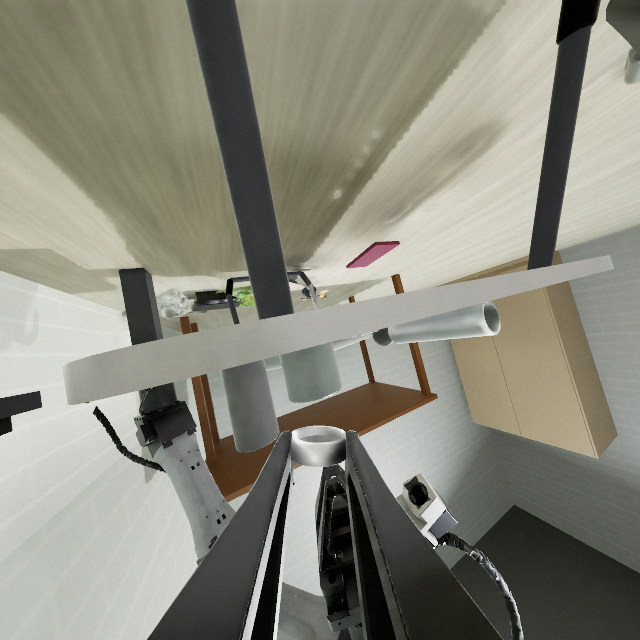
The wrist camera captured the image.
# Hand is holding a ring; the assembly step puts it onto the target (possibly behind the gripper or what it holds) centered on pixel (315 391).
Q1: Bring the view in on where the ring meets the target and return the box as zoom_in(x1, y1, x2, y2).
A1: zoom_in(250, 370, 380, 500)
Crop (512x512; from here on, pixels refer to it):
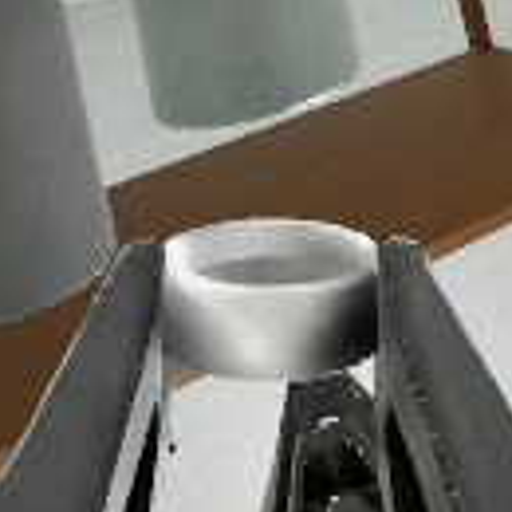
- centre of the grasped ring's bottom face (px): (270, 250)
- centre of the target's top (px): (259, 86)
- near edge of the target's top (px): (268, 118)
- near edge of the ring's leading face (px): (282, 293)
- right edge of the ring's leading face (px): (383, 248)
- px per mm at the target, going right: 8.3
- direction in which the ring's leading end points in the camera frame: [0.00, -0.98, 0.22]
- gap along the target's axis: 17.4 mm
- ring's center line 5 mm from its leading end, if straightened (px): (280, 294)
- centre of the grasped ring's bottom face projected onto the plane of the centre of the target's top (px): (236, 100)
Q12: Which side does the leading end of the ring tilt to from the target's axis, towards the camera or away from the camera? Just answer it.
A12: away
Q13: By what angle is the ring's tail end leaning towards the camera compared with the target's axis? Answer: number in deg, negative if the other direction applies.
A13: 8
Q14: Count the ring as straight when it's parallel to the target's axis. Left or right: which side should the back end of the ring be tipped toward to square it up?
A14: Right
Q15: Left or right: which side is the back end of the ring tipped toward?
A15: Left
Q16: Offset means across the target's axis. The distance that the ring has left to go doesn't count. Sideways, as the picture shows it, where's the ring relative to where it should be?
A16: Too far left
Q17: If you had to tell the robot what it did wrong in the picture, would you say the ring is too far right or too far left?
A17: I'd say it's too far left.
